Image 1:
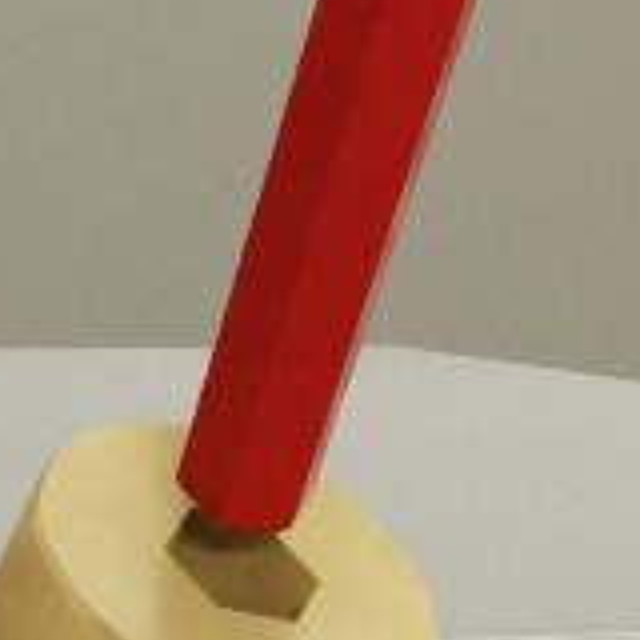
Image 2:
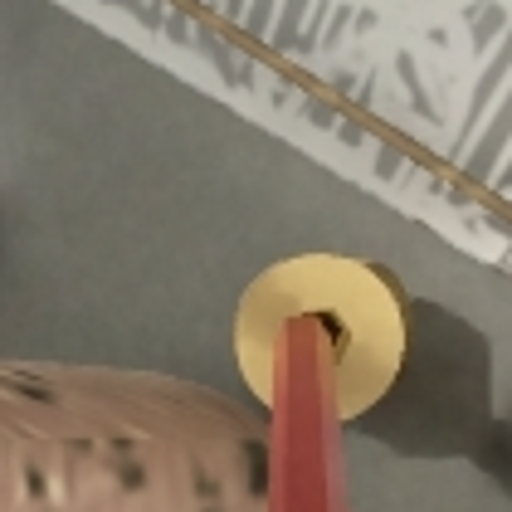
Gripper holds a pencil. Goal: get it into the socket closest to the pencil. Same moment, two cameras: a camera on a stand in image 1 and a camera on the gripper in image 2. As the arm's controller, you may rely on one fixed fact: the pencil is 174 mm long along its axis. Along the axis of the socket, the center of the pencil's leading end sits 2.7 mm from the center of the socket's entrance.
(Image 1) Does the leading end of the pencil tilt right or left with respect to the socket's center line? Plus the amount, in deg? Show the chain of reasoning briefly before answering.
Leading end at (241, 494)
20 mm back along its center line: (338, 186)
If it were straight, that would be at (403, 188)
The difference has a component of 57.1 px left
At about 21.02 px/mm, that's 57.1 / 21.02 = 2.7 mm
Its rear end leans asin(2.7 / 20) = 8° that way, so its leading end points right
So: Right, 8°
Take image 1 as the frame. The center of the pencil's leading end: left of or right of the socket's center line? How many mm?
Left, 1.8 mm
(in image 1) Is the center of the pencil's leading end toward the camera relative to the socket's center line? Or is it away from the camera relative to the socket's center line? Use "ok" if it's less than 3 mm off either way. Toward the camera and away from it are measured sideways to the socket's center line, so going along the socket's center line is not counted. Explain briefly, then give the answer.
Leading end at (241, 494), socket at (242, 565)
Gap along the axis ≈ 2.7 mm
Pushed straight in, it lands at (221, 533)
Its miss has a component of 18.2 px away from the camera
Scale that way ≈ 10.86 px/mm
Offset = 18.2 / 10.86 = 1.7 mm
So: ok
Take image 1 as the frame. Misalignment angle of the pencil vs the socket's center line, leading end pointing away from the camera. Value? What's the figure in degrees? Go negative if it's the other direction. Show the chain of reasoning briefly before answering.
If it were straight, the pencil would be seen about 57° from end-on
It's seen about 50° from end-on
Its rear end leans 57 - 50 = 7° toward the camera, so its leading end points away from the camera
So: 7
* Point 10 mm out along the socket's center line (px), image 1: (320, 419)
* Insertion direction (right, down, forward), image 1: [-0.45, 0.70, 0.56]
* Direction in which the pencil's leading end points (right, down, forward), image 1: [-0.31, 0.68, 0.66]
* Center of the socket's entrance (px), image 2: (320, 339)
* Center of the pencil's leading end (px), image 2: (302, 338)
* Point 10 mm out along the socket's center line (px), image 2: (324, 342)
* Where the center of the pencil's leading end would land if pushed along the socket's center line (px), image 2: (301, 337)
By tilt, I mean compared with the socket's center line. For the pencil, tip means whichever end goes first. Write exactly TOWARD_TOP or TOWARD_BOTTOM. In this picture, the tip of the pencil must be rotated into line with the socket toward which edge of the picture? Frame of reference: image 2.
TOWARD_BOTTOM
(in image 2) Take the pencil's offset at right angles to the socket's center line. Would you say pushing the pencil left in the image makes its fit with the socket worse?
Yes
